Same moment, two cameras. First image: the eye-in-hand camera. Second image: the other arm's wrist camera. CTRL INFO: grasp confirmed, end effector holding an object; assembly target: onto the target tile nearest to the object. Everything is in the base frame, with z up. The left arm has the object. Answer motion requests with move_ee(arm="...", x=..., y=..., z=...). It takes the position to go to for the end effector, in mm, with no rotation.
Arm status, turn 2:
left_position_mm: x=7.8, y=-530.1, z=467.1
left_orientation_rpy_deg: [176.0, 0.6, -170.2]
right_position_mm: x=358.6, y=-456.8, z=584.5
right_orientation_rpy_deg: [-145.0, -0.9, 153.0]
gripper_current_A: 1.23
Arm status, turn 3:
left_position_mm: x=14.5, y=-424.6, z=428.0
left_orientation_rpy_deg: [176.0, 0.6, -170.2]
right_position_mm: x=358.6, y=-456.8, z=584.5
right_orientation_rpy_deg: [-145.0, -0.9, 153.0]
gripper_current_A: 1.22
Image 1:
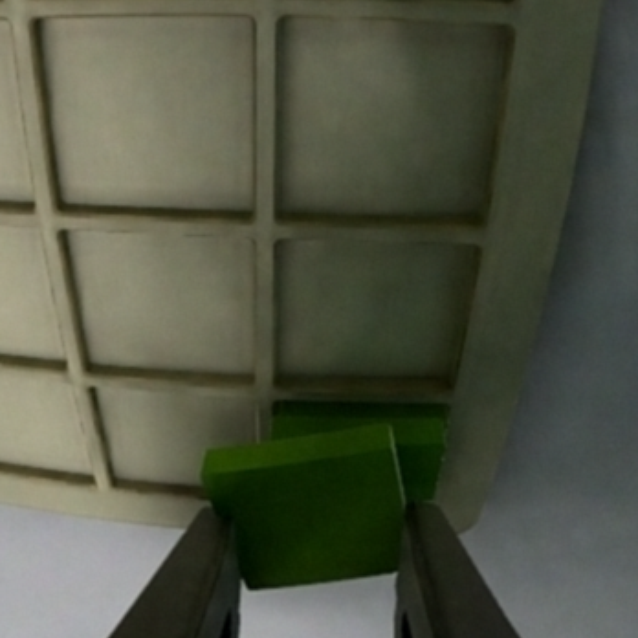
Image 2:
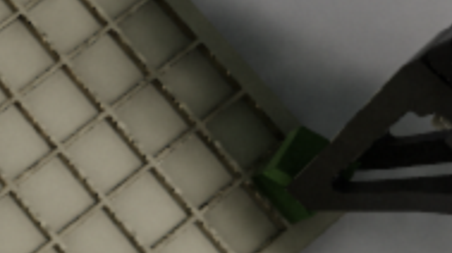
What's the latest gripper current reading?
1.22 A
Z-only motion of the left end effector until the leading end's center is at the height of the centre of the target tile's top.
move_ee(arm="left", x=14.5, y=-424.6, z=422.7)
